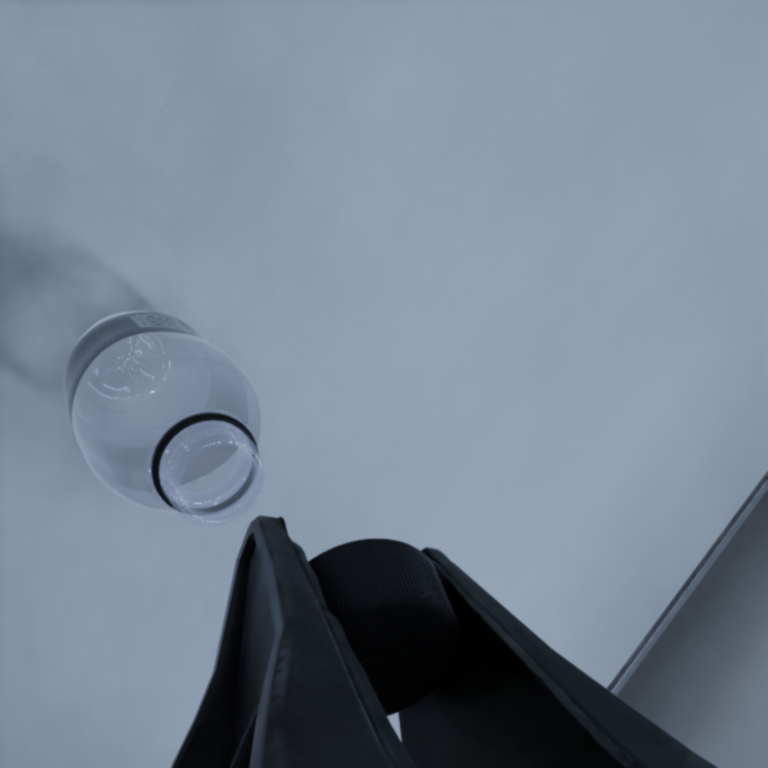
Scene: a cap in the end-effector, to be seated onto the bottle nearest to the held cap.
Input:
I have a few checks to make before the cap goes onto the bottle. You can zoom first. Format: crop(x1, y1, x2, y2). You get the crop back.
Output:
crop(110, 300, 570, 760)
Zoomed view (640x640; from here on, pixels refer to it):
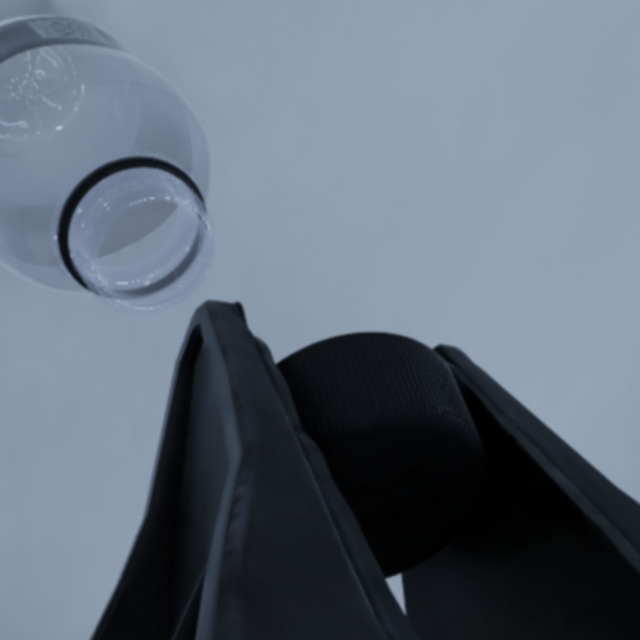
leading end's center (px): (346, 420)
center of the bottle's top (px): (155, 255)
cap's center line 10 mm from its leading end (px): (365, 481)
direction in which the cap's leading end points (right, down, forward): [-0.26, -0.48, 0.84]
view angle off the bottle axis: 27 degrees
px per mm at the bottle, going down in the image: 4.8
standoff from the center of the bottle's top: 74.1 mm
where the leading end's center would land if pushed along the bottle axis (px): (174, 227)

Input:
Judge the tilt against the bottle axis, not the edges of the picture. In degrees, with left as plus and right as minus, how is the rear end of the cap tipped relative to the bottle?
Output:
+13°

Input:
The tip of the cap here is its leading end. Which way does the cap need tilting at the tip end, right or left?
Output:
Left

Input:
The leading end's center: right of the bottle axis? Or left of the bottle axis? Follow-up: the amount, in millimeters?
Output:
right, 4.1 mm

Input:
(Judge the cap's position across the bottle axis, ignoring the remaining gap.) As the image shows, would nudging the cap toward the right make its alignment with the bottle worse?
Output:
Yes

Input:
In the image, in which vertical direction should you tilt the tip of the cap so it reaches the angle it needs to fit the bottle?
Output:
Down

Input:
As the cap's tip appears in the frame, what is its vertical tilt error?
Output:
Tip tilted up

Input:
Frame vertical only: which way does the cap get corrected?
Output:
Toward the bottom

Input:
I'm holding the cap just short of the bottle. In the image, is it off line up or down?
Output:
up
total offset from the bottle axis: 6.4 mm
